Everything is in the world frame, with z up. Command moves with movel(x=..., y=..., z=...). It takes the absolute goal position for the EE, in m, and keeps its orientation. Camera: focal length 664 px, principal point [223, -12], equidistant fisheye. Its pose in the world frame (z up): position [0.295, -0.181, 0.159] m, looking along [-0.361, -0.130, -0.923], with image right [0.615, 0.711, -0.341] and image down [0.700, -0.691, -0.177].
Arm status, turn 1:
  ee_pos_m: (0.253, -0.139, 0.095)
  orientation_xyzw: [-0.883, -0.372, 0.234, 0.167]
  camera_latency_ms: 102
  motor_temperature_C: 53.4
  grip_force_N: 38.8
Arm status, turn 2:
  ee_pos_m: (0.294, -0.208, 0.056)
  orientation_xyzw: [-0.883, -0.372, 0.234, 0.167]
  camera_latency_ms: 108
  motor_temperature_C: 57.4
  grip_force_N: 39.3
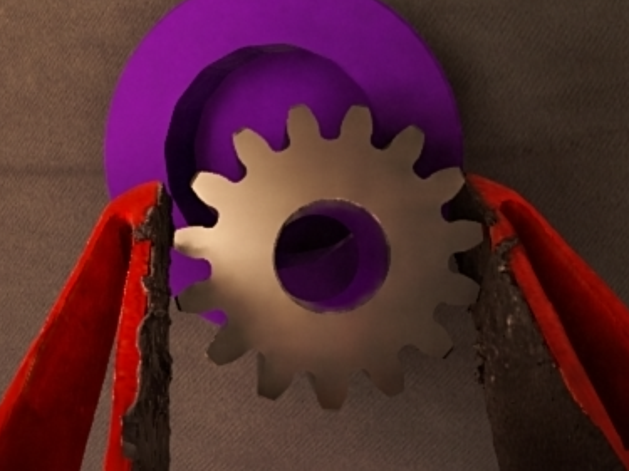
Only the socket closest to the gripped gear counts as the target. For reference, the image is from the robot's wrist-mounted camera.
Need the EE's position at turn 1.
(0.253, -0.139, 0.095)
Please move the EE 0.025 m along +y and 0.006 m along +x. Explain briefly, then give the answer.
Now at (0.294, -0.208, 0.056)
Move by (0.006, 0.025, 0.000)
x: 0.294 + 0.006 = 0.300
y: -0.208 + 0.025 = -0.183
z: 0.056 + 0.000 = 0.056
Answer: movel(x=0.300, y=-0.183, z=0.056)
